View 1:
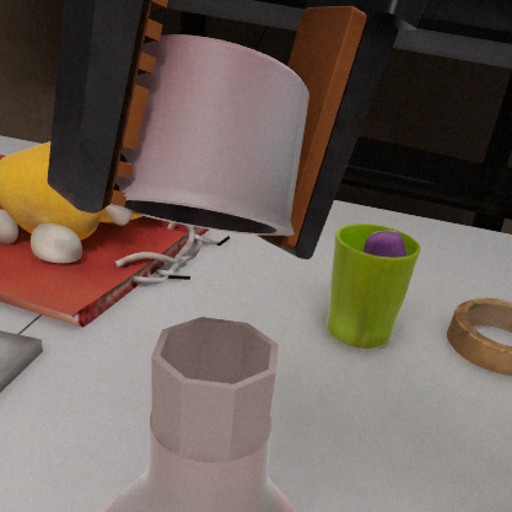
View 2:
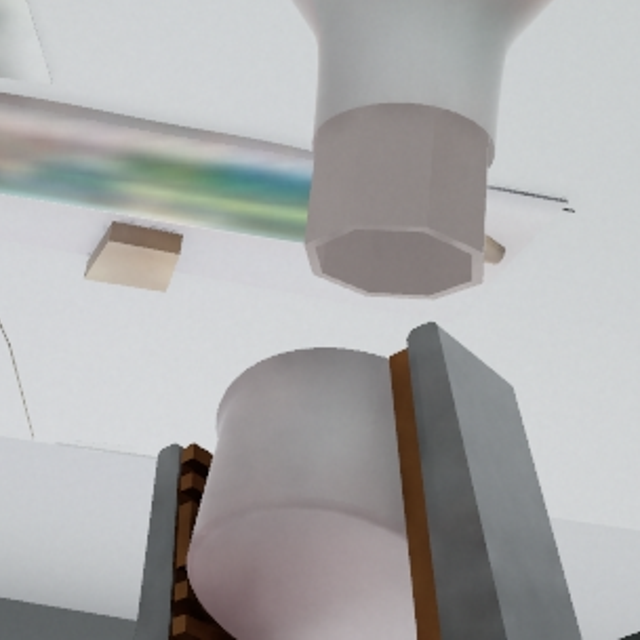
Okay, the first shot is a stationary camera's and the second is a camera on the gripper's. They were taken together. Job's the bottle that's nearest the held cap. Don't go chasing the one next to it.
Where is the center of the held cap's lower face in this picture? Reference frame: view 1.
[199, 218]
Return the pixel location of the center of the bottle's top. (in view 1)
[217, 349]
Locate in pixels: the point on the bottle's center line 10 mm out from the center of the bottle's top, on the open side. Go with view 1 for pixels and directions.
[220, 303]
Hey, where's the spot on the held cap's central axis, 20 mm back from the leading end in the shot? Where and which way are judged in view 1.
[216, 91]
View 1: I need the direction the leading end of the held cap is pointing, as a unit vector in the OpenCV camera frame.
[-0.16, 0.98, 0.13]
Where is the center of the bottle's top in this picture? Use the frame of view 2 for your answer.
[393, 264]
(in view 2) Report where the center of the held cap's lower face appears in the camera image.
[340, 443]
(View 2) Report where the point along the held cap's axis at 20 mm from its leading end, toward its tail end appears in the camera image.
[321, 578]
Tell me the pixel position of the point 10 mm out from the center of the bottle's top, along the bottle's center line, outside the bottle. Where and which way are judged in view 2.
[387, 334]
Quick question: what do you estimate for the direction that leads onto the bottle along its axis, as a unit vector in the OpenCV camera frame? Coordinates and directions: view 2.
[0.17, -0.89, 0.43]
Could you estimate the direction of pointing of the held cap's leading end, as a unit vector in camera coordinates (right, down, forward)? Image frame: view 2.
[0.24, -0.57, 0.79]
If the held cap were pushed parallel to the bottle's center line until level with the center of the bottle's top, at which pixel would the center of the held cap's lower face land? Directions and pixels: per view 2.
[358, 260]
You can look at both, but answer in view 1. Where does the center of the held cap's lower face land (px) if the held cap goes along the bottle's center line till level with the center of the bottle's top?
[193, 345]
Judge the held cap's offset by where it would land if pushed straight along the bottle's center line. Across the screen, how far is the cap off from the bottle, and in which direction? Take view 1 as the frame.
4.4 mm to the left
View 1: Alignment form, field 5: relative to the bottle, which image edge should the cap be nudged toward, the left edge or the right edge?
Right edge
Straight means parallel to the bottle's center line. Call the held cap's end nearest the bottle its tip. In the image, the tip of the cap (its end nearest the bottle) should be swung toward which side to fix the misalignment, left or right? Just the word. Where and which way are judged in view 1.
right
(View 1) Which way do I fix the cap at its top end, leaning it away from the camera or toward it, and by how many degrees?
Toward the camera, 28°
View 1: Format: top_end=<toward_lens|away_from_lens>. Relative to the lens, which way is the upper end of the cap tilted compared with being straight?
top_end=away_from_lens
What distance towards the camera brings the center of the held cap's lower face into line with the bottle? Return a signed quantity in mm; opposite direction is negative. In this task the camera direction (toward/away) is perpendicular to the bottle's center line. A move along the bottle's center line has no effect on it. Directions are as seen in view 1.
1.0
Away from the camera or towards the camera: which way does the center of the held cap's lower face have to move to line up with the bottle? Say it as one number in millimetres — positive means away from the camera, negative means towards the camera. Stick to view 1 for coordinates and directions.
-1.0
